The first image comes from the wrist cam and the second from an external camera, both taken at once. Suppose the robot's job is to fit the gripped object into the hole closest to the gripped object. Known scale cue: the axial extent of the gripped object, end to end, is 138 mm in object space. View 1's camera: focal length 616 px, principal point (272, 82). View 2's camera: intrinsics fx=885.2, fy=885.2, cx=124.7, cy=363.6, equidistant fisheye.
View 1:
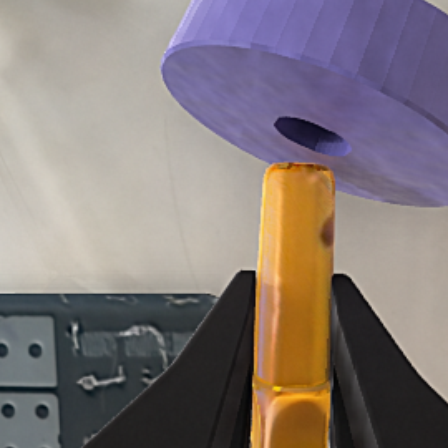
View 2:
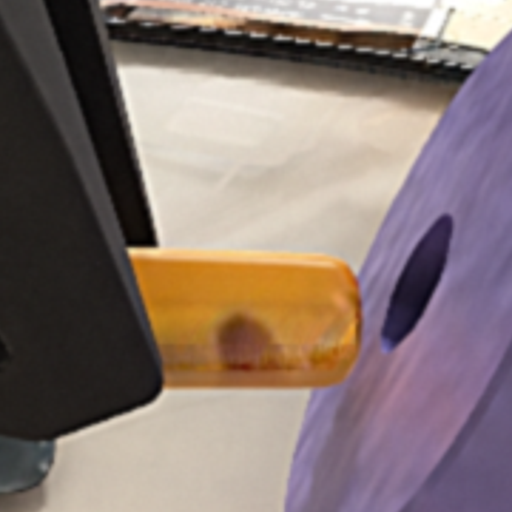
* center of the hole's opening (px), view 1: (312, 137)
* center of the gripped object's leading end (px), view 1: (299, 163)
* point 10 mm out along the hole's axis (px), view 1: (290, 193)
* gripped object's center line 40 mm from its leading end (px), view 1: (290, 406)
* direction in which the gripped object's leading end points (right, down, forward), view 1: [0.05, -0.99, 0.16]
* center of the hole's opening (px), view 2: (415, 283)
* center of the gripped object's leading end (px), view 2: (352, 322)
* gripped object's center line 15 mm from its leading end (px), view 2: (196, 319)
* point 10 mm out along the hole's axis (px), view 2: (315, 235)
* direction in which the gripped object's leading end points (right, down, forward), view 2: [1.00, 0.01, -0.01]
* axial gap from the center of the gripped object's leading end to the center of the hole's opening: 2.5 mm
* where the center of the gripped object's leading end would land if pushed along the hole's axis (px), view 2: (375, 332)
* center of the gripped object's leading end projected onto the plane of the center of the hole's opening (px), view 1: (304, 150)

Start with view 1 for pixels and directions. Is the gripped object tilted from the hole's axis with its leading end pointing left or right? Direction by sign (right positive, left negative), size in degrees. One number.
-19.3

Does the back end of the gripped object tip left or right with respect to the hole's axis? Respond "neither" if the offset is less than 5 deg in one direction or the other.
right

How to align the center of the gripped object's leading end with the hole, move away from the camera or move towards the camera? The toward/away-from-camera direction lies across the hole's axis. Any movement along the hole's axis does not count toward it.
towards

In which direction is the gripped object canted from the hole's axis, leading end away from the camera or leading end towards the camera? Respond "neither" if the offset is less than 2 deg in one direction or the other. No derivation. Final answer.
towards

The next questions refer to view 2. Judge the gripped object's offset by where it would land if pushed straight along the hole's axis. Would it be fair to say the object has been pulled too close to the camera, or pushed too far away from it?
pushed

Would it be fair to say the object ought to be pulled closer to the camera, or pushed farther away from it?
pulled
